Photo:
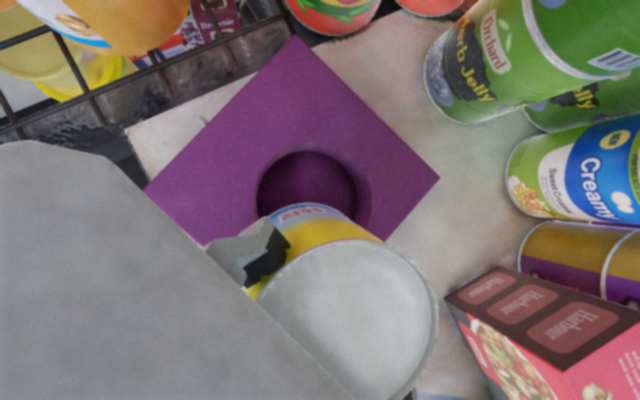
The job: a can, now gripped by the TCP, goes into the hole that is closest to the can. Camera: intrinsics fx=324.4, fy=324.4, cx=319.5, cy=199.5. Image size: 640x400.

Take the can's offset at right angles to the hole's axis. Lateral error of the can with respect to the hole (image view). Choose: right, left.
Left
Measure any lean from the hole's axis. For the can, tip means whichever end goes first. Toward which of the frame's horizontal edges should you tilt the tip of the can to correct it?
Toward the bottom edge
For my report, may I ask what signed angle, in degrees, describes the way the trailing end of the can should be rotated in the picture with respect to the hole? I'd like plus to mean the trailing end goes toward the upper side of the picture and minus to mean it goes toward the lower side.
+9°
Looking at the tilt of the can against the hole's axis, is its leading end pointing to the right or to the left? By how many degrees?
Left, 6°
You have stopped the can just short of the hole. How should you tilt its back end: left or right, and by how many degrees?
Left, 6°
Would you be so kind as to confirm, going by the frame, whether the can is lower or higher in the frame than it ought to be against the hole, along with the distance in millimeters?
Lower, 37 mm
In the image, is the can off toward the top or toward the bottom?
Bottom
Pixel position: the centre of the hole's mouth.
(314, 202)
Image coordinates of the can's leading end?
(305, 264)
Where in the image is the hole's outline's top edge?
(314, 142)
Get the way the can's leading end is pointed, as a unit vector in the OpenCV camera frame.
[-0.24, -0.16, 0.96]
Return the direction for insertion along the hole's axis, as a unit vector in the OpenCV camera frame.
[-0.14, -0.01, 0.99]
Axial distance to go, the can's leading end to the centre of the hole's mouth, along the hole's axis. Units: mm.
Unclear when looking along the axis: probably 3 to 25 mm. A look from the side would help.
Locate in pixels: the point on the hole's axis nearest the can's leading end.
(316, 202)
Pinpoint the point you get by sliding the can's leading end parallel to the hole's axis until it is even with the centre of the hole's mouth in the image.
(303, 260)
